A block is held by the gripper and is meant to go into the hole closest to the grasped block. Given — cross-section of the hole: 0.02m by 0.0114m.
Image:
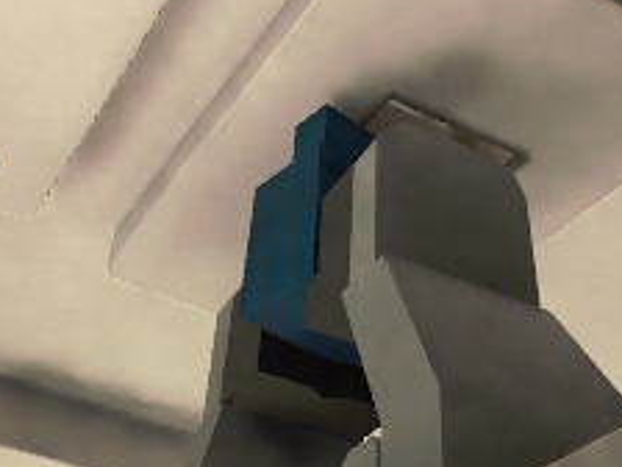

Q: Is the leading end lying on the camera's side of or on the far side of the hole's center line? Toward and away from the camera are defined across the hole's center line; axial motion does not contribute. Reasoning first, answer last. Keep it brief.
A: Leading end at [355, 150], hole at [431, 153]
Gap along the axis ≈ 3.6 mm
Pushed straight in, it lands at [356, 129]
Its miss has a component of 24.4 px towards the camera
Scale that way ≈ 5.09 px/mm
Offset = 24.4 / 5.09 = 4.8 mm
Final answer: camera's side
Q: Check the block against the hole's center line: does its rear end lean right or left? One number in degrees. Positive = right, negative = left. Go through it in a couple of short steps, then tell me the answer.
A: Leading end at [355, 150]
10 mm back along its center line: [352, 214]
If it were straight, that would be at [353, 214]
The difference has a component of 0.6 px left
At about 8.46 px/mm, that's 0.6 / 8.46 = 0.1 mm
Its rear end leans asin(0.1 / 10) = 1° that way, so its leading end points right
Final answer: -1
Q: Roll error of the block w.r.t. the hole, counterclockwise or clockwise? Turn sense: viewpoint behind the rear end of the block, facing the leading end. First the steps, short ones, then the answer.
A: Across its leading end, its midline runs from [305, 118] to [403, 180]
Matched to the hole, that would run from [297, 125] to [411, 174]
So it's rolled about 11° clockwise
Final answer: clockwise
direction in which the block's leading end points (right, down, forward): [0.09, -0.74, 0.67]
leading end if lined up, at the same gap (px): [432, 175]
